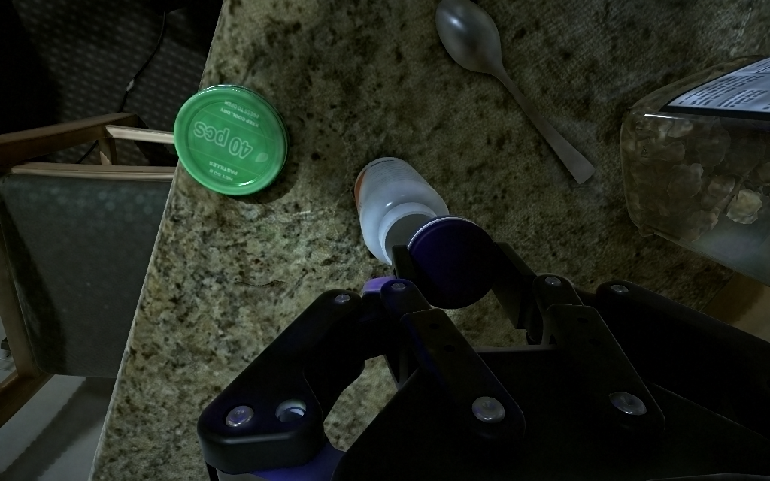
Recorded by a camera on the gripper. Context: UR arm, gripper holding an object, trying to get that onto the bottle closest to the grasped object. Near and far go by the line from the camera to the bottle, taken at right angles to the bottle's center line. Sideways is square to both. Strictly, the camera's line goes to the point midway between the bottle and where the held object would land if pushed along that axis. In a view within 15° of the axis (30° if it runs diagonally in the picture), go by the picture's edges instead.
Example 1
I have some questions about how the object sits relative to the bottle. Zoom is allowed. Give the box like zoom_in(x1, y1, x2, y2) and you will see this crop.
zoom_in(330, 150, 500, 320)
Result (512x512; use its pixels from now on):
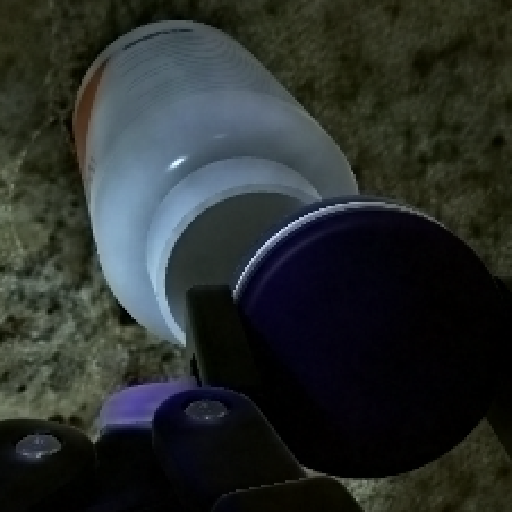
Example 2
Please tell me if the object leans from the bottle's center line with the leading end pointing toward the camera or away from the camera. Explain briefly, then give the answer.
Leading end at (352, 323)
10 mm back along its center line: (365, 343)
If it were straight, that would be at (371, 353)
The difference has a component of 11.4 px toward the camera
At about 5.93 px/mm, that's 11.4 / 5.93 = 1.9 mm
Its back end leans asin(1.9 / 10) = 11° that way, so its leading end points away from the camera
Answer: away
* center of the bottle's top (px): (255, 278)
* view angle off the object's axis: 20°
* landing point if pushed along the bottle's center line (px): (316, 270)
